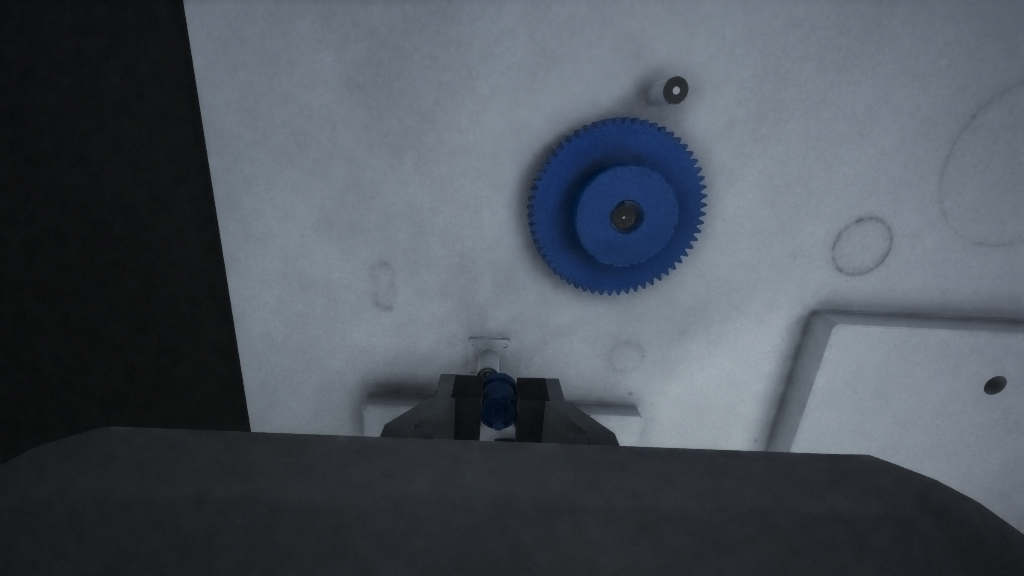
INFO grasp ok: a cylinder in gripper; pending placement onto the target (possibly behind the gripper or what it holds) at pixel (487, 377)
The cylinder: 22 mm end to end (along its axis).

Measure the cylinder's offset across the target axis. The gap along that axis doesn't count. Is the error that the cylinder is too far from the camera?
Yes
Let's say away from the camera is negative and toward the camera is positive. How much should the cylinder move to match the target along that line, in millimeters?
+1.9 mm
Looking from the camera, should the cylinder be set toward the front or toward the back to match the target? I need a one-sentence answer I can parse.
It should be set toward the front.
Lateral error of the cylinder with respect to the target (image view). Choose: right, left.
Right
